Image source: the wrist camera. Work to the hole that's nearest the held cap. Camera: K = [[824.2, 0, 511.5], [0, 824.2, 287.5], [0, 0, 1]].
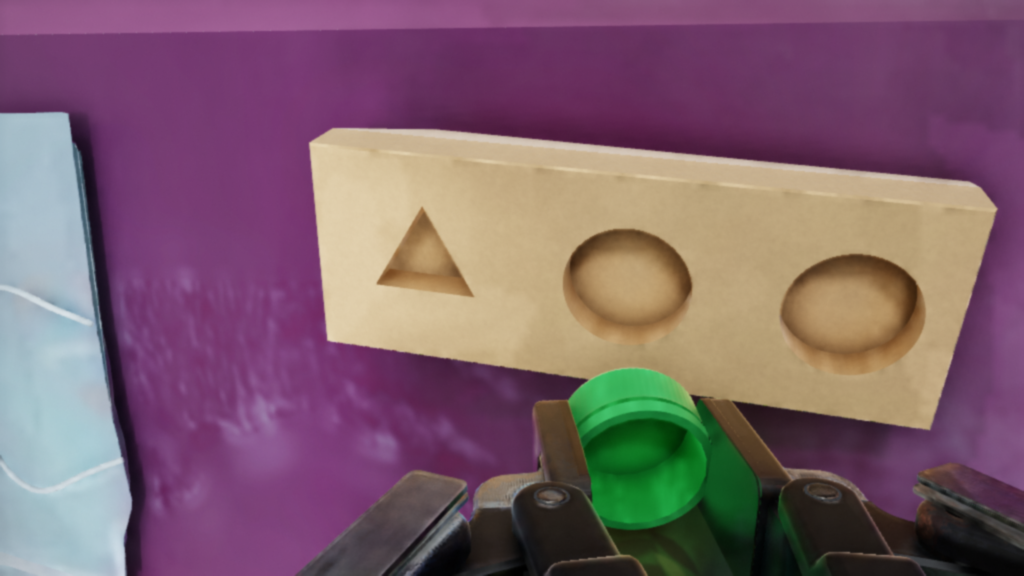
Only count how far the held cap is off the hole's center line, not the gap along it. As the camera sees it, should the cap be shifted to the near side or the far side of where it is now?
the near side

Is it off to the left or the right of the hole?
right

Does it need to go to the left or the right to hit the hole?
left

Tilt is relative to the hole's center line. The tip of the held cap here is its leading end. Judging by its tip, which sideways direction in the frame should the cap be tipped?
Right

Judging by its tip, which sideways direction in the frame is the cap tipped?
Left
